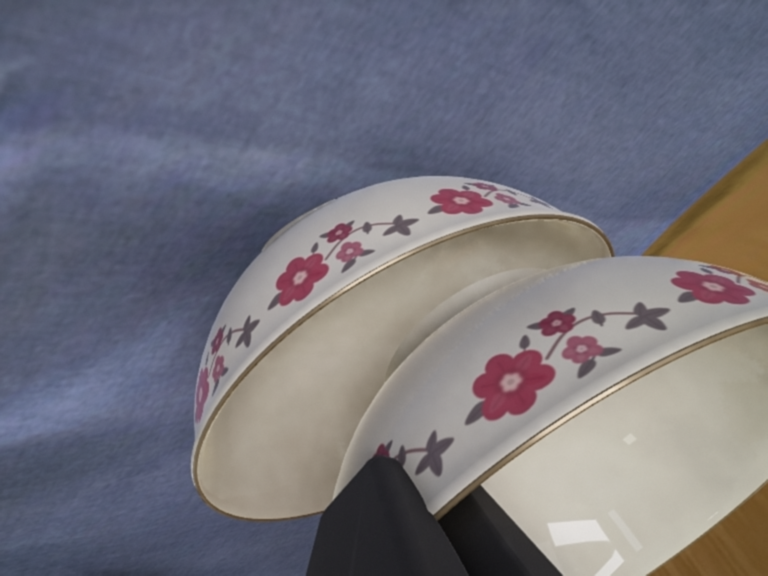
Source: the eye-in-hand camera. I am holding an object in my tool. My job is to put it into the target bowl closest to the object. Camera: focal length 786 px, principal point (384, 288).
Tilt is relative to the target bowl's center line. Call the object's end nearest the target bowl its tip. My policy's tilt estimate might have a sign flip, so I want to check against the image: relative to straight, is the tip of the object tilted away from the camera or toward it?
The tip is tilted away from the camera.

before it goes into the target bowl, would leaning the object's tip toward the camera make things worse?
no

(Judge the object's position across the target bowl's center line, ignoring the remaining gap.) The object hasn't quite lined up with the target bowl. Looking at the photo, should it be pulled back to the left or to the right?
It should be pulled back to the left.

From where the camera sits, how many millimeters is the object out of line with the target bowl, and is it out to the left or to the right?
13.6 mm, to the right

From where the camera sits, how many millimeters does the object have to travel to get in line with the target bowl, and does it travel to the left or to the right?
13.6 mm, to the left

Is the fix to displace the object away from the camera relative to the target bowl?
Yes

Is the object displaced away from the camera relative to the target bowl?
No

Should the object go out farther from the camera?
Yes
